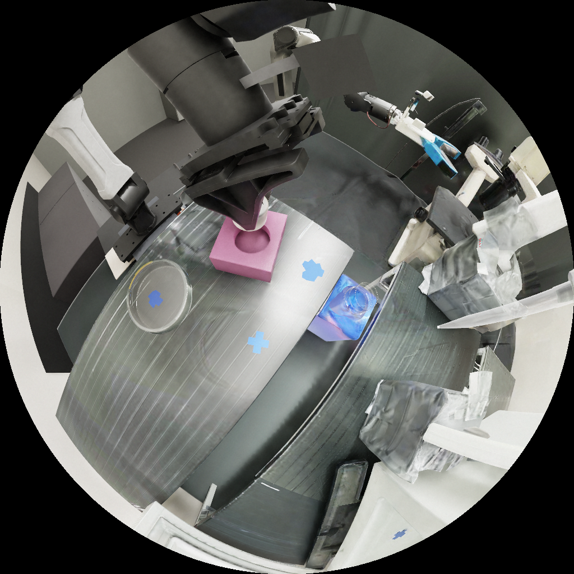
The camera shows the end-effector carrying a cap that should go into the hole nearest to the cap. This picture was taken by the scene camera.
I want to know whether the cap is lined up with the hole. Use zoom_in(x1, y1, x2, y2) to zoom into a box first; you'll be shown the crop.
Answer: zoom_in(190, 170, 290, 270)
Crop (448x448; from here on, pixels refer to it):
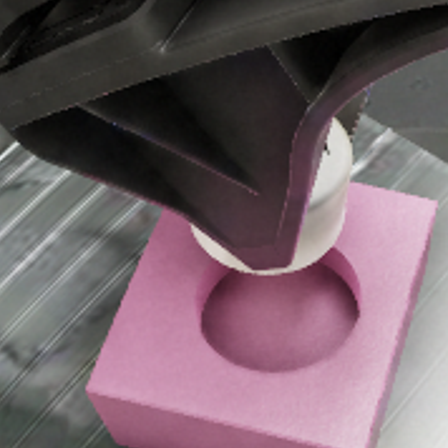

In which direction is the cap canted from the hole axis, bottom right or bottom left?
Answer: Left

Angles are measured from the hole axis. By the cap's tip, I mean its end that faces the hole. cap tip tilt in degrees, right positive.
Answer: -6

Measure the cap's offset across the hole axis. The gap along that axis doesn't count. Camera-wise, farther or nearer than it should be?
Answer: Farther

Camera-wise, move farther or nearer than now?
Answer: Nearer

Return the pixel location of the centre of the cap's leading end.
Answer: (266, 210)

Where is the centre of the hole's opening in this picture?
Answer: (277, 298)

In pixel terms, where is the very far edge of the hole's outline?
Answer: (271, 231)

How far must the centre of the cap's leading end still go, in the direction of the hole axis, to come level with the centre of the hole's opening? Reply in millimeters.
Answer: 6.8 mm

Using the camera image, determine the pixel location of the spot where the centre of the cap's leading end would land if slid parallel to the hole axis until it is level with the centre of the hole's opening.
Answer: (268, 224)
